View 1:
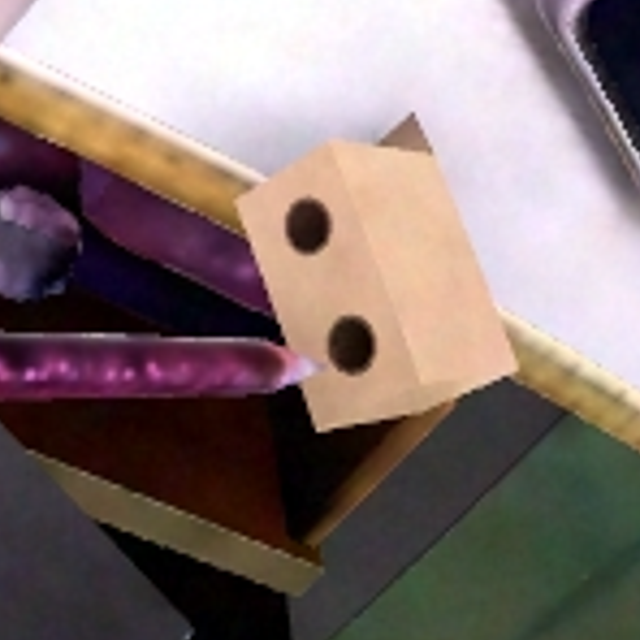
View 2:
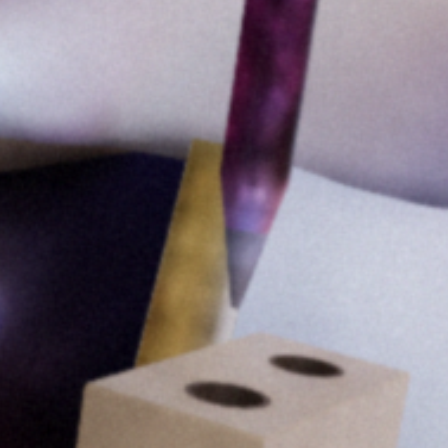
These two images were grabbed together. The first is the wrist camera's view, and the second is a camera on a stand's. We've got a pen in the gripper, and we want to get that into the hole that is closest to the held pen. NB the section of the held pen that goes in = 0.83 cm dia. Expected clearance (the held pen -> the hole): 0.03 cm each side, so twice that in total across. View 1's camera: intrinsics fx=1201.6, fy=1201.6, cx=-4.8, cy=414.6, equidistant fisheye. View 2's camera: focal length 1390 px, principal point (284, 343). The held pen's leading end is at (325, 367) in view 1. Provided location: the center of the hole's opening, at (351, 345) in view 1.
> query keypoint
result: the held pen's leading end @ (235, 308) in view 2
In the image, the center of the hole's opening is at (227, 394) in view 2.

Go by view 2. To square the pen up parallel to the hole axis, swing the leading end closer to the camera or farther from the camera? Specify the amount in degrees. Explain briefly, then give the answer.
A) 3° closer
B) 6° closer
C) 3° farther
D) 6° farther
If it were straight, the pen would be seen about 78° from end-on
It's seen about 84° from end-on
Its tail end leans 84 - 78 = 6° farther from the camera, so its leading end points closer to the camera
Answer: D
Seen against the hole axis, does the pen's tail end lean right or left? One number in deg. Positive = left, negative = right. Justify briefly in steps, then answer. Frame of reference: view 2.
Leading end at (235, 308)
30 mm back along its center line: (275, 43)
If it were straight, that would be at (276, 43)
The difference has a component of 1.4 px left
At about 9.01 px/mm, that's 1.4 / 9.01 = 0.2 mm
Its tail end leans asin(0.2 / 30) = 0° that way
Answer: 0
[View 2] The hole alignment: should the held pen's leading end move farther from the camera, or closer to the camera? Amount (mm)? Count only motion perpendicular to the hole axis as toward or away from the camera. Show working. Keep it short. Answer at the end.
View 2: leading end at (235, 308), hole at (227, 394)
View 1: leading end at (325, 367), hole at (351, 345)
Let g be the gap along the axis, d the offset away from view 2's camera, and s the offset to the right in view 2
s ≈ -0.8 mm
In view 2 it looks 9.9 mm out along the axis: 0.96 g + 0.27 d = 9.9
In view 1 it looks 3.2 mm across the axis (down is positive): -0.72 d - 0.69 s = 3.2
Solving: g = 11.3 mm, d = -3.7 mm
Answer: farther, 3.7 mm
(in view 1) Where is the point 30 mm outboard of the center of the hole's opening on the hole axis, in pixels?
(242, 355)
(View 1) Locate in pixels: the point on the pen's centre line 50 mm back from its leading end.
(85, 366)
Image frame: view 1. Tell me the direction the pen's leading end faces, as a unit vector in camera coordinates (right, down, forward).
[0.82, -0.02, 0.57]
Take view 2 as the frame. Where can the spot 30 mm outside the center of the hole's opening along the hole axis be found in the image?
(267, 144)
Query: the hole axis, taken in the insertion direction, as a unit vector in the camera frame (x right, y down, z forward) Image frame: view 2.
[-0.16, 0.96, 0.23]
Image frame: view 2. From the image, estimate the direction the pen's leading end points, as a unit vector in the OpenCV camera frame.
[-0.15, 0.98, 0.13]
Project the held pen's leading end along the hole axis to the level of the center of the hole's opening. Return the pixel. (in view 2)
(220, 402)
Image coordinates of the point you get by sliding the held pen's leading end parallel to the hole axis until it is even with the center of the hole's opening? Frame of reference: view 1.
(362, 363)
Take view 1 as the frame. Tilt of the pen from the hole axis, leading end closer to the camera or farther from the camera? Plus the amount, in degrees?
closer, 4°
